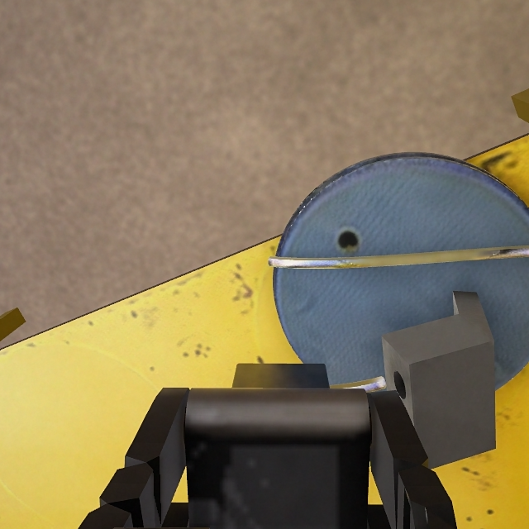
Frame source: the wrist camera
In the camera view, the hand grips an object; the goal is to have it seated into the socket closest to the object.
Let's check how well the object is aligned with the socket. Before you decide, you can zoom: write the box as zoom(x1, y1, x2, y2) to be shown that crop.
zoom(330, 330, 430, 430)
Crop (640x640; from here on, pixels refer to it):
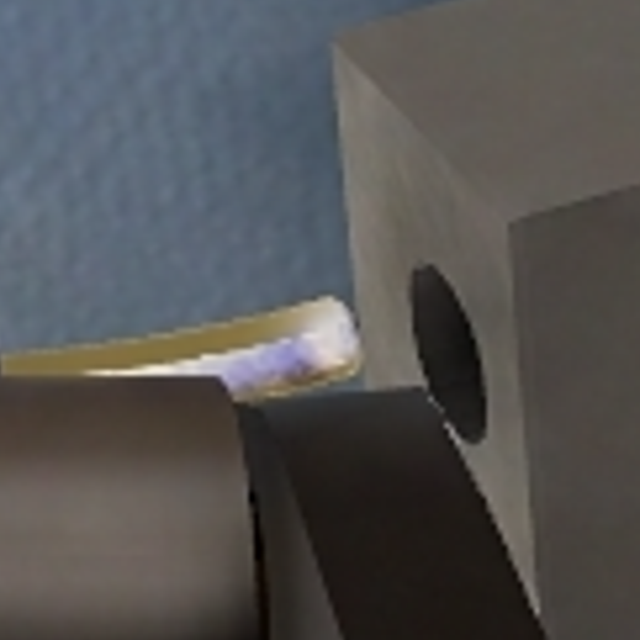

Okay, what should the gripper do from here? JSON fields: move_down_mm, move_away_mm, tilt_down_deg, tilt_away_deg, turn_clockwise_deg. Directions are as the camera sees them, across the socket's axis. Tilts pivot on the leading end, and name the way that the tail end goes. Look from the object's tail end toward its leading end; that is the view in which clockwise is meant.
{"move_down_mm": 1.7, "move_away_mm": -2.0, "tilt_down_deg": 8, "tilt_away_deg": 0, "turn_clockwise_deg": 0}
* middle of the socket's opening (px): [447, 352]
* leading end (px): [355, 335]
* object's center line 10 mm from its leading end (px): [129, 364]
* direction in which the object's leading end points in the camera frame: [0.99, -0.10, 0.13]
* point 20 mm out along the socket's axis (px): [5, 480]
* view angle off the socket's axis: 71°
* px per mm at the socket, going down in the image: 24.3
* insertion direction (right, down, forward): [0.96, -0.23, 0.17]
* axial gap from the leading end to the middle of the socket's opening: 0.30 cm
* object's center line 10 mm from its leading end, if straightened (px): [138, 397]
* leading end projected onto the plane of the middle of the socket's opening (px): [419, 317]
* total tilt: 8°
